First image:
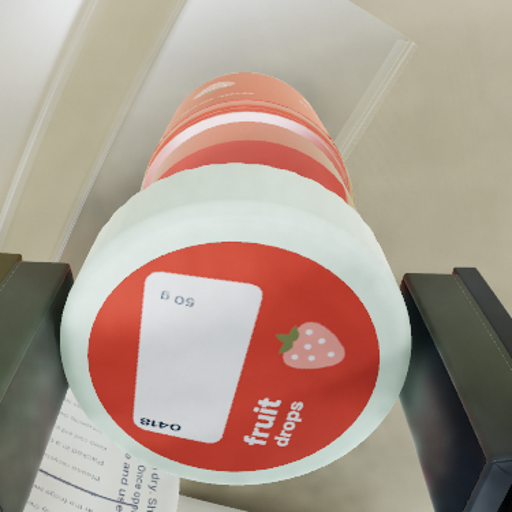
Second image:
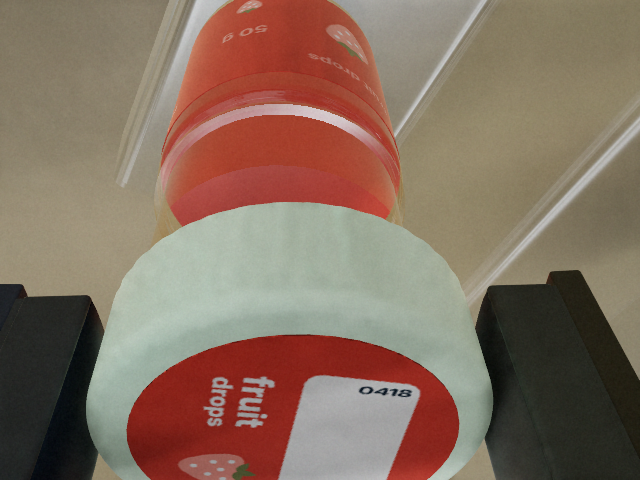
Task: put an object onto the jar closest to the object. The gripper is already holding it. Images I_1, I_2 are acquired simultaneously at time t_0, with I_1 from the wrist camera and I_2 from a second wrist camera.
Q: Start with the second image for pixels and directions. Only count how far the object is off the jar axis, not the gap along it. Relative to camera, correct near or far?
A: Far
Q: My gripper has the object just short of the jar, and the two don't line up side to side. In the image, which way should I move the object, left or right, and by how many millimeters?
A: Left, 2 mm
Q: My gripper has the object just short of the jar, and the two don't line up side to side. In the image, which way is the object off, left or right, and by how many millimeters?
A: Right, 2 mm
